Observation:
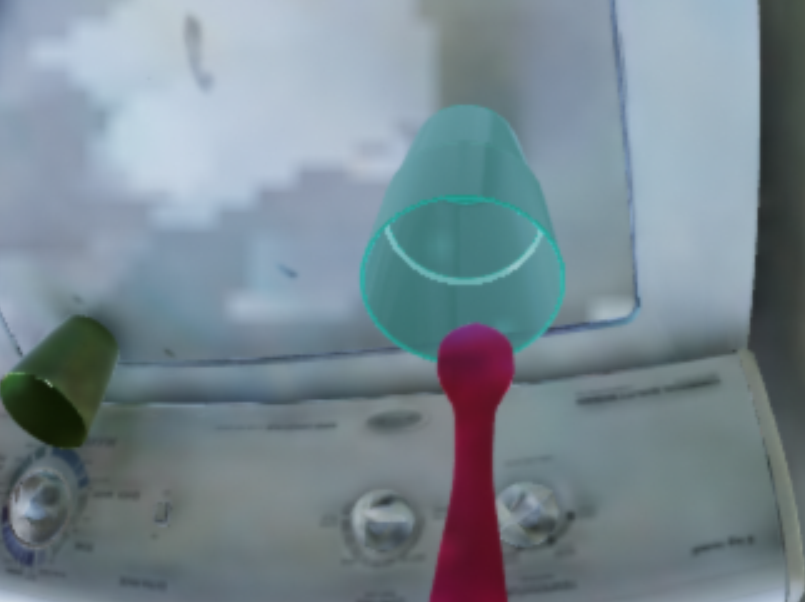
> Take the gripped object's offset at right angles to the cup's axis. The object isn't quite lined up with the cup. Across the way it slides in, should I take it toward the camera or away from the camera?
away

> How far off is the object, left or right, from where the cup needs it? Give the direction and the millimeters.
5.8 mm right

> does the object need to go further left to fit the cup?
yes

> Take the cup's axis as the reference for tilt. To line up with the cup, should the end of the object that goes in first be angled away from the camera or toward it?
toward
